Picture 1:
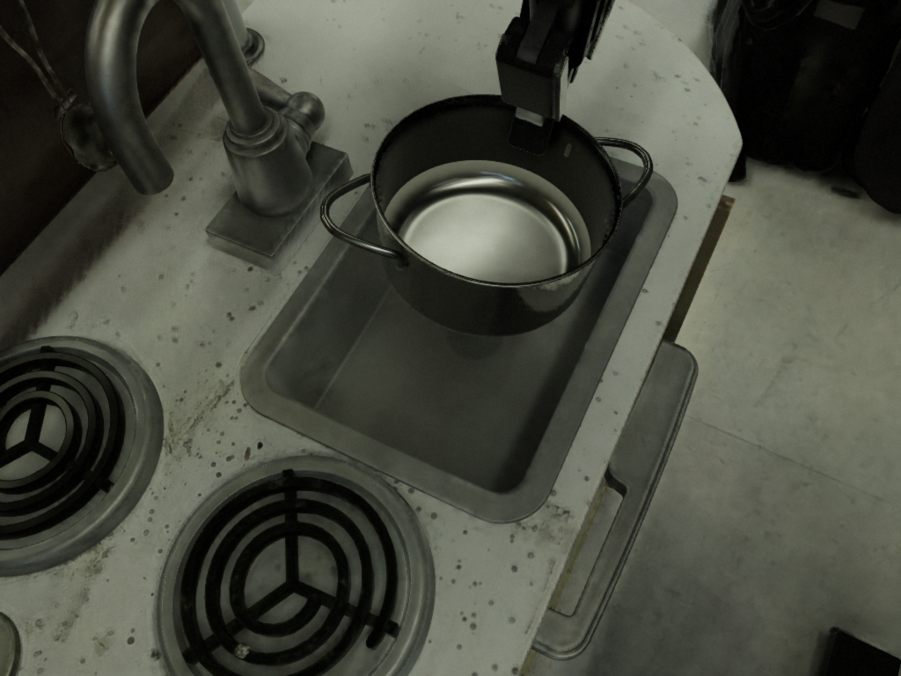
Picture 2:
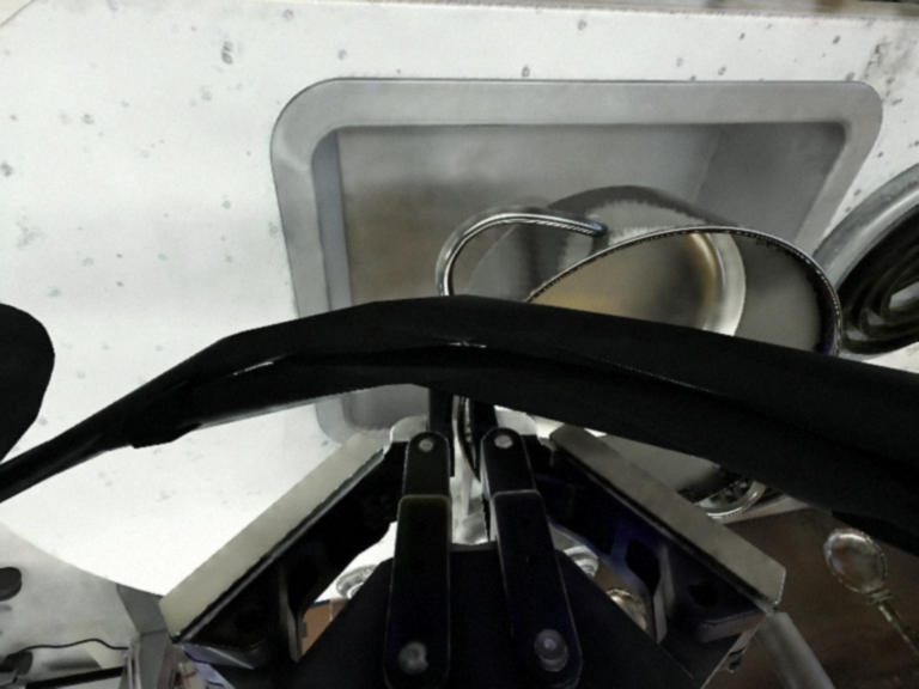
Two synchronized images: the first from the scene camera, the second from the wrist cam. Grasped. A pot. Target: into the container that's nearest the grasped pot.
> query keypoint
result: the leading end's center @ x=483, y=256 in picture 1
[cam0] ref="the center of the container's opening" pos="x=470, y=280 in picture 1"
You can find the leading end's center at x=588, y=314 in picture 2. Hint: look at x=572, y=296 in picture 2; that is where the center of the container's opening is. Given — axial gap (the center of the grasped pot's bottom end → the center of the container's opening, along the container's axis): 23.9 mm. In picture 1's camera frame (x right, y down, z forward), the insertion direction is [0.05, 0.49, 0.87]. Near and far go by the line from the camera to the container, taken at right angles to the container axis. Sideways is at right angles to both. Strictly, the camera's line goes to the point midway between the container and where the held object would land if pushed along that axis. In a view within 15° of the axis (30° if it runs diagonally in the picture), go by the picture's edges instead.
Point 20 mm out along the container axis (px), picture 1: x=469, y=260
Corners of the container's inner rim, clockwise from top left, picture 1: x=437, y=115, x=660, y=188, x=513, y=502, x=255, y=382
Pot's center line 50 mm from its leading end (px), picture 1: x=495, y=196
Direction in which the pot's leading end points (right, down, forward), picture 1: [-0.09, 0.53, 0.85]
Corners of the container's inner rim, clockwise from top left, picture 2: x=304, y=126, x=859, y=119, x=716, y=387, x=346, y=435
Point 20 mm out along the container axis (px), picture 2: x=589, y=321
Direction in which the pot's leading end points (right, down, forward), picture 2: [-0.12, -0.56, 0.82]
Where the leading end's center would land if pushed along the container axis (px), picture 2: x=568, y=284
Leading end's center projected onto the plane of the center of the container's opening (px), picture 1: x=483, y=279
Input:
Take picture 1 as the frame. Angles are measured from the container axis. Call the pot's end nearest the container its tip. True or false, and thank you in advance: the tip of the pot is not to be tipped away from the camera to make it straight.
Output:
False
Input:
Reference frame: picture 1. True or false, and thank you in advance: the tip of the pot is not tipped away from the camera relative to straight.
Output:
True
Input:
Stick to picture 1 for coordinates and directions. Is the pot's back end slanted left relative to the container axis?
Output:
No
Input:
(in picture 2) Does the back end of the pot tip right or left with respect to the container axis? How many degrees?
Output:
Left, 1 deg
